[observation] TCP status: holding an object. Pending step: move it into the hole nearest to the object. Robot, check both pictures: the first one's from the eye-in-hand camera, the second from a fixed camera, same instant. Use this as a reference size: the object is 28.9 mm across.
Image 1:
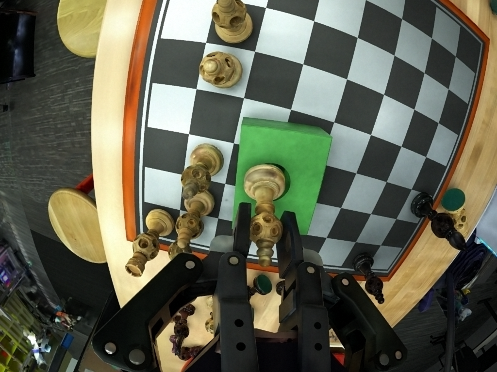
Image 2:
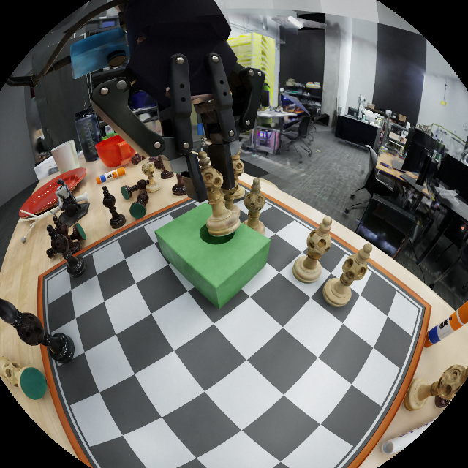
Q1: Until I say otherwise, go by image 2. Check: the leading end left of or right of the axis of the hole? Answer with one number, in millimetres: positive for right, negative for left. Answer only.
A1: +7.0

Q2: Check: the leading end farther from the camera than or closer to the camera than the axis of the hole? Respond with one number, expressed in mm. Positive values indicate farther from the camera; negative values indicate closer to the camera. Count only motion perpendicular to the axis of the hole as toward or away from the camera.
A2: -0.9

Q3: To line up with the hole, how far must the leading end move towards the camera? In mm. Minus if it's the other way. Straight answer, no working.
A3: -0.9

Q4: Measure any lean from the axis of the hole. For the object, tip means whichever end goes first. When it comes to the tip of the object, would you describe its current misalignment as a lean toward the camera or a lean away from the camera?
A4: Toward

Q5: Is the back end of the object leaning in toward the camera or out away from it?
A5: away

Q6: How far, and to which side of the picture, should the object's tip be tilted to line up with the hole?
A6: 14° to the left

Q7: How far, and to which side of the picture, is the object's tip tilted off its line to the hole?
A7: 14° to the right
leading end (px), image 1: [264, 178]
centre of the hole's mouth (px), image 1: [269, 183]
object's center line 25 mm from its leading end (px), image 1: [265, 205]
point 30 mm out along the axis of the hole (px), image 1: [272, 203]
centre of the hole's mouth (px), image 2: [217, 231]
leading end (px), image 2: [224, 228]
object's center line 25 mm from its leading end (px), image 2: [216, 201]
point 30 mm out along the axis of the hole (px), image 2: [214, 203]
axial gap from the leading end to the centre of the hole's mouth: 4.6 mm
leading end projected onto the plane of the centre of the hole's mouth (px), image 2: [224, 231]
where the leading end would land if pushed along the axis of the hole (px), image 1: [264, 175]

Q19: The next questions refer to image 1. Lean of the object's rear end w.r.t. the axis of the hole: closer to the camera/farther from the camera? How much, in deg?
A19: 19 degrees farther
